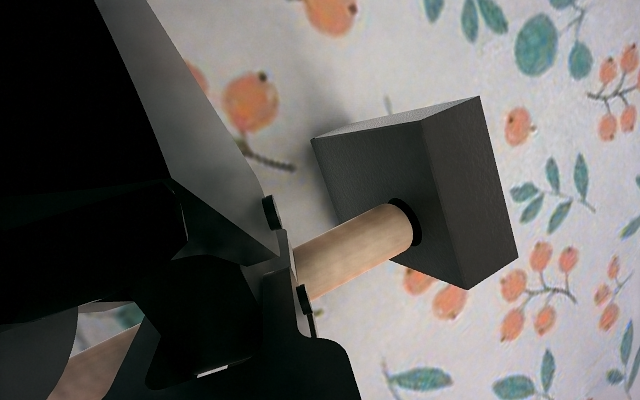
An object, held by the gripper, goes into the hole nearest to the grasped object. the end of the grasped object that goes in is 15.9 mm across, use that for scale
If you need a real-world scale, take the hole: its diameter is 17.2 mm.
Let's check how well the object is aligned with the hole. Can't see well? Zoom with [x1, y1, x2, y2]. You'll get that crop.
[300, 140, 480, 320]
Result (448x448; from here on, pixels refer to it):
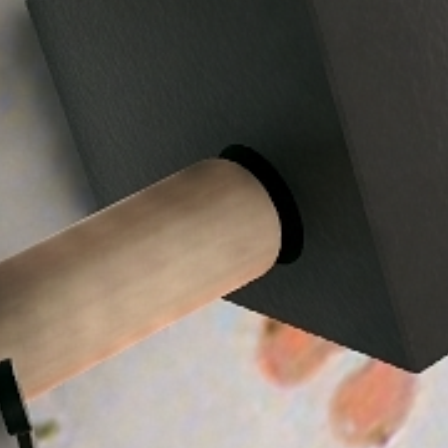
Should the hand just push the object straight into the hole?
No. Tilt the object's back end 3° to the far side, pivoting on its leading end. Move the object 3.2 mm to the far side. Then guide it straight in.
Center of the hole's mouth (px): (257, 204)
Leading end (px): (254, 205)
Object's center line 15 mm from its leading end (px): (159, 254)
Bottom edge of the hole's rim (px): (290, 264)
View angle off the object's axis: 58°
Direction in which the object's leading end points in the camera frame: [0.85, -0.37, 0.38]
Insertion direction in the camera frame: [0.85, -0.39, 0.34]
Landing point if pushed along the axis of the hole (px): (268, 197)
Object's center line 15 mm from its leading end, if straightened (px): (157, 256)
